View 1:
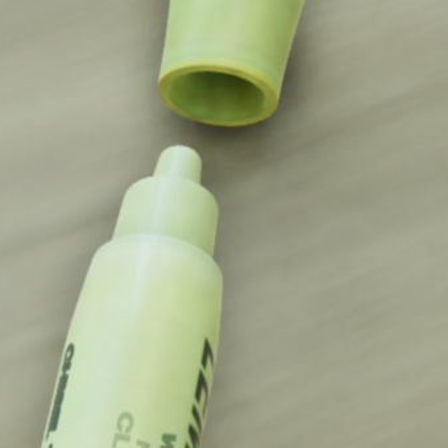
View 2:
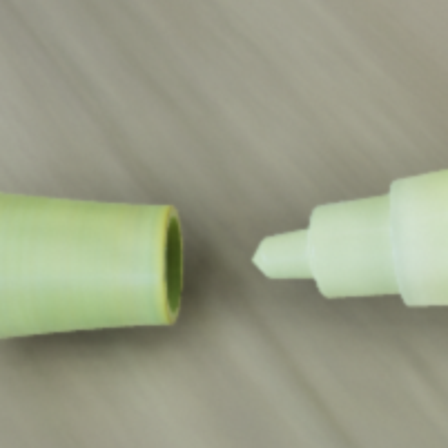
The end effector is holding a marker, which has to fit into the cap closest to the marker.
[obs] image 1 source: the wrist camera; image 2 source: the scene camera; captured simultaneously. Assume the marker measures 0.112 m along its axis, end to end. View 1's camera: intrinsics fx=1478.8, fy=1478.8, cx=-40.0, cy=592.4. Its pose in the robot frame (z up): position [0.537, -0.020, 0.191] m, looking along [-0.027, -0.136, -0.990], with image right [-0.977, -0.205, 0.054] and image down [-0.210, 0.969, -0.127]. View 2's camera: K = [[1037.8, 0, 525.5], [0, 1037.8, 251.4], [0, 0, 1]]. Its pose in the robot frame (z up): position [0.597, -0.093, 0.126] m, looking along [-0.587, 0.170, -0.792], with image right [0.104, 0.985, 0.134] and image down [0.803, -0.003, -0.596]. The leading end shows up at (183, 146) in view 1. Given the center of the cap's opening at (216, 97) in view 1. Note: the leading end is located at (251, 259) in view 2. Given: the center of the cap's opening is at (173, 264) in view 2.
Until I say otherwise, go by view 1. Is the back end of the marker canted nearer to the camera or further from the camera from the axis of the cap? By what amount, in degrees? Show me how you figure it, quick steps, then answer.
If it were straight, the marker would be seen about 64° from end-on
It's seen about 51° from end-on
Its back end leans 64 - 51 = 13° nearer to the camera, so its leading end points further from the camera
Answer: nearer, 13 degrees

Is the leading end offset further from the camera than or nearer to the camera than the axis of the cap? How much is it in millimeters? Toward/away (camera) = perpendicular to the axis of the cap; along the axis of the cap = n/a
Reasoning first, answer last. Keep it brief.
View 1: leading end at (183, 146), cap at (216, 97)
View 2: leading end at (251, 259), cap at (173, 264)
Let g be the gap along the axis, d the offset away from view 1's camera, and s the offset to the right in view 1
s ≈ -3.0 mm
In view 1 it looks 6.4 mm out along the axis: 0.89 g + 0.46 d = 6.4
In view 2 it looks -0.6 mm across the axis (down is positive): 0.48 d - 0.88 s = -0.6
Solving: g = 10.7 mm, d = -6.8 mm
Answer: nearer, 6.8 mm

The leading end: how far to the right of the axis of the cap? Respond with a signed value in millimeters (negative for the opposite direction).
-3.0
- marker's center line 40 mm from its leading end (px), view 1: (125, 423)
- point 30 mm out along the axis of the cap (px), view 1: (174, 314)
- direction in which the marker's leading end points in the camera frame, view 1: [0.22, -0.91, 0.36]
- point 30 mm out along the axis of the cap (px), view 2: (402, 263)
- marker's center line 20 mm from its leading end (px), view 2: (407, 242)
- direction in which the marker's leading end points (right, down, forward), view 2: [-0.99, 0.11, 0.03]
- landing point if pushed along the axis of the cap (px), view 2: (164, 260)
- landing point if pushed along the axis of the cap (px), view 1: (198, 68)

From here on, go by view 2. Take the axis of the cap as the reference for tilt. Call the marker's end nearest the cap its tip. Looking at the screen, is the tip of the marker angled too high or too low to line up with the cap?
Too low

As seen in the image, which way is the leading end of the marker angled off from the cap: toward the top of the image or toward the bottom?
bottom
